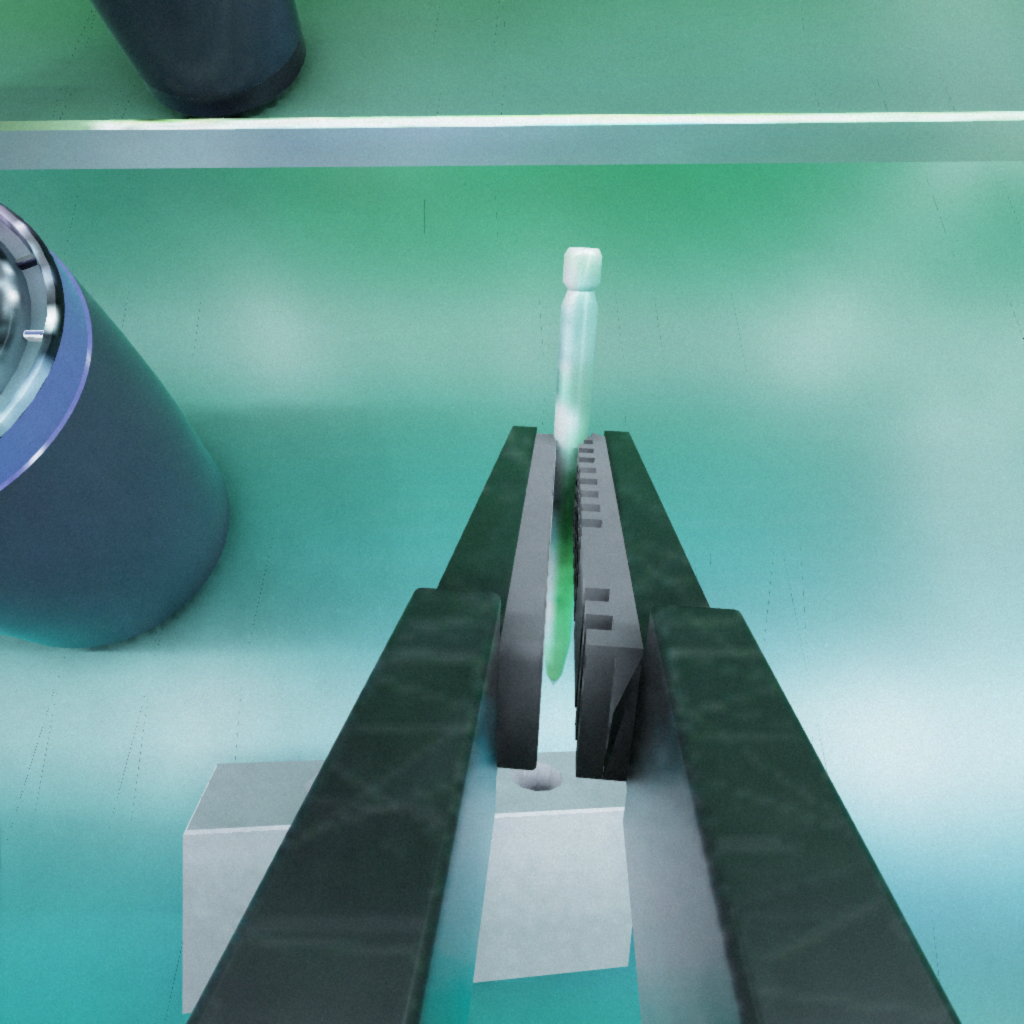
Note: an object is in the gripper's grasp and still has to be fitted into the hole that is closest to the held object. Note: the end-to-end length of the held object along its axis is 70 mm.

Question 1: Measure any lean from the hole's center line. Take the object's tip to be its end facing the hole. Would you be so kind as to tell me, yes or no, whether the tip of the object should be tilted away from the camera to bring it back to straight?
No
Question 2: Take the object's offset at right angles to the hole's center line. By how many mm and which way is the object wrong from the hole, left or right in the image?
2 mm right
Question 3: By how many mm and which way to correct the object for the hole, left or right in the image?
2 mm left
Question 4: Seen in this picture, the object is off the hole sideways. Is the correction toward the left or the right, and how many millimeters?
Toward the left, 2 mm
